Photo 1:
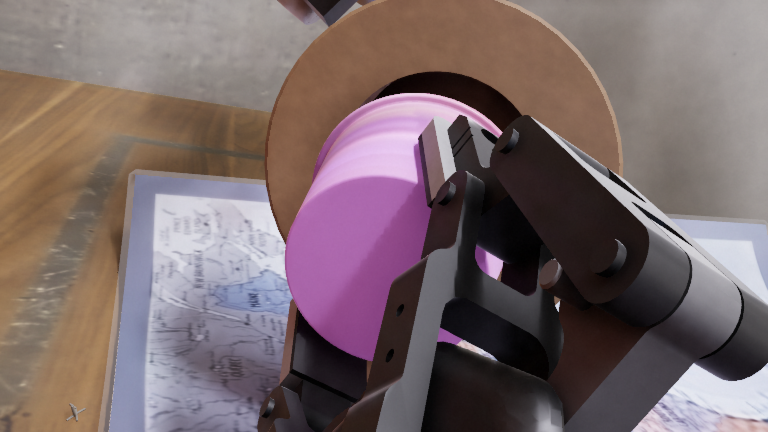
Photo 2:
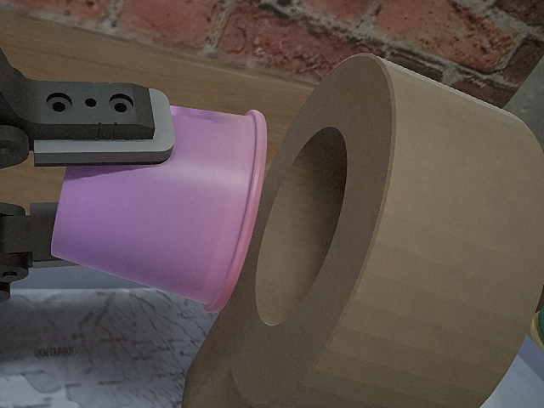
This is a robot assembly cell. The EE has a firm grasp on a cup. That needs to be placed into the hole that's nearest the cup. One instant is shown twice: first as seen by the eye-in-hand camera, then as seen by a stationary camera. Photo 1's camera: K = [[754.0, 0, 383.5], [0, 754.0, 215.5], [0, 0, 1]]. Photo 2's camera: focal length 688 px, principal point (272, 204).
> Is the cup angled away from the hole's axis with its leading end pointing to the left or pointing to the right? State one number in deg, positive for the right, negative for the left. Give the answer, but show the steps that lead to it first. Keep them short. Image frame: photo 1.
Leading end at (418, 199)
50 mm back along its center line: (387, 267)
If it were straight, that would be at (391, 247)
The difference has a component of 4.3 px to the left
At about 3.96 px/mm, that's 4.3 / 3.96 = 1.1 mm
Its back end leans asin(1.1 / 50) = 1° that way, so its leading end points to the right
=> +1
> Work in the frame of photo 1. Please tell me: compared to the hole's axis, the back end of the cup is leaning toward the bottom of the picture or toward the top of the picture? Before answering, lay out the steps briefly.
Leading end at (418, 199)
50 mm back along its center line: (387, 267)
If it were straight, that would be at (391, 247)
The difference has a component of 20.8 px toward the bottom of the picture
At about 3.82 px/mm, that's 20.8 / 3.82 = 5.4 mm
Its back end leans asin(5.4 / 50) = 6° that way, so its leading end points toward the top of the picture
=> down
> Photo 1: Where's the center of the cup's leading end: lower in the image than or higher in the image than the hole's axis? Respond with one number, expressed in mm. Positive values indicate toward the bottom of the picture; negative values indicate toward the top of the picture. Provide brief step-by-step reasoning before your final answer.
Leading end at (418, 199), hole at (436, 175)
Gap along the axis ≈ 20.0 mm
Pushed straight in, it lands at (426, 185)
Its miss has a component of 10.4 px toward the bottom of the picture
Scale that way ≈ 2.92 px/mm
Offset = 10.4 / 2.92 = 3.6 mm
=> +3.6
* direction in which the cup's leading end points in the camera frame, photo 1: [0.20, -0.36, 0.91]
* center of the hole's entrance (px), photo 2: (296, 224)
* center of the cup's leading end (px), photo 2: (236, 211)
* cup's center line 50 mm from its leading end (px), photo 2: (83, 177)
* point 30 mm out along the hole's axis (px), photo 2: (212, 196)
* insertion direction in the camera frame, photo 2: [0.91, 0.31, 0.28]
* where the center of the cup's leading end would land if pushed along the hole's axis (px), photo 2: (290, 229)
